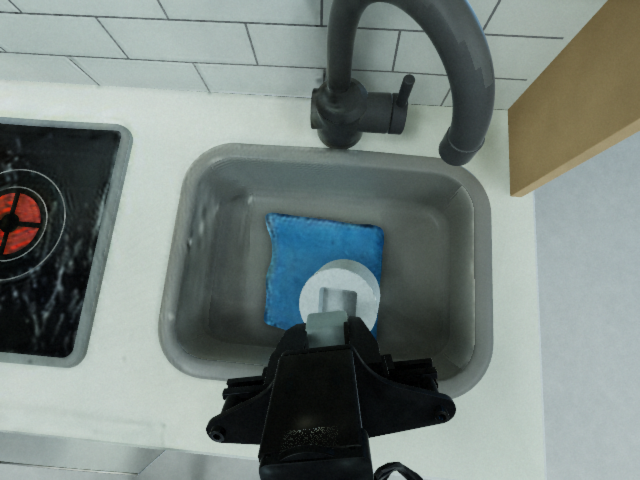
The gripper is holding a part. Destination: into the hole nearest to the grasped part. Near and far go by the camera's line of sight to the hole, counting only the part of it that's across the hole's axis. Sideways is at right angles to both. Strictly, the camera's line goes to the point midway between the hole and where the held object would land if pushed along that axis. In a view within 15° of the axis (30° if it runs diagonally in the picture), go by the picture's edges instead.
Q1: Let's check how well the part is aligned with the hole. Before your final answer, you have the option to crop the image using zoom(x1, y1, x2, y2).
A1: zoom(290, 270, 400, 380)
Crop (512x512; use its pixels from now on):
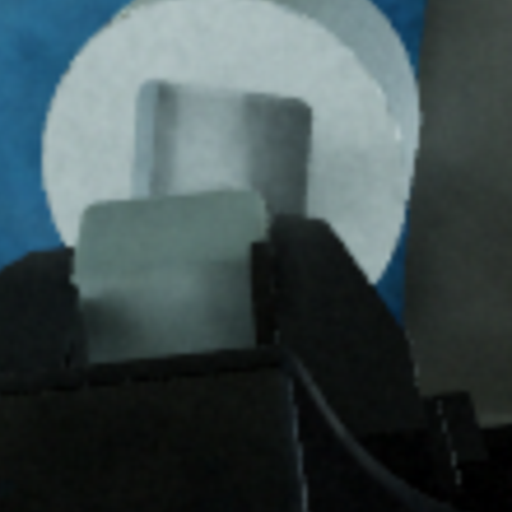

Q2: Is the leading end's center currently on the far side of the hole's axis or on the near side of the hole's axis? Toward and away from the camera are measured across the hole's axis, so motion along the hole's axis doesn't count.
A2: far side

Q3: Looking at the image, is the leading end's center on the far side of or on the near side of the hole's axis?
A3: far side

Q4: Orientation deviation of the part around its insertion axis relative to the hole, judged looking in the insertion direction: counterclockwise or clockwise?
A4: counterclockwise

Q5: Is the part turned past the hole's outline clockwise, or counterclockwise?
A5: counterclockwise

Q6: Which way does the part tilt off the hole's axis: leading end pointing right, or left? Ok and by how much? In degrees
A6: 11 degrees left

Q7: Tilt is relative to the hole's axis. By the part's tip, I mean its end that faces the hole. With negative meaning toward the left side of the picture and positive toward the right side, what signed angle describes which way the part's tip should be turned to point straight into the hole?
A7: +11°

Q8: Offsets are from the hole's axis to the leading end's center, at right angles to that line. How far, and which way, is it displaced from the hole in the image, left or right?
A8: 2.1 mm right

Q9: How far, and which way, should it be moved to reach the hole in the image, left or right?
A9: 2.1 mm left

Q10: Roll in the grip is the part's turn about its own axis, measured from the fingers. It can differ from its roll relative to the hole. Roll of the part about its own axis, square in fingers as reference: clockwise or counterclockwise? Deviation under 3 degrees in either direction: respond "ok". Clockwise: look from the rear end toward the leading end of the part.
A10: ok

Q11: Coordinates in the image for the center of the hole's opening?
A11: (218, 174)

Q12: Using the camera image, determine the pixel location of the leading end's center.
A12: (181, 275)

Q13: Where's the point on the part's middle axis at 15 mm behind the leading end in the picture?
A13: (179, 328)

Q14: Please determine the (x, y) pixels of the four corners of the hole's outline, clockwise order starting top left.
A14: (138, 77), (314, 99), (300, 271), (127, 245)

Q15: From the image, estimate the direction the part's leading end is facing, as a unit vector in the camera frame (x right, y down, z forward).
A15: [0.04, -0.18, 0.98]

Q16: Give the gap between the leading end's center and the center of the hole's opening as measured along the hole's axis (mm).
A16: 30.3

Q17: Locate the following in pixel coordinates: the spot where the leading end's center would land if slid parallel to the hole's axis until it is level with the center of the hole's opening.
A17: (221, 198)

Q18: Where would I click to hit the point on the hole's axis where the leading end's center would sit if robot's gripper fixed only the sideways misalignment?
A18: (178, 248)
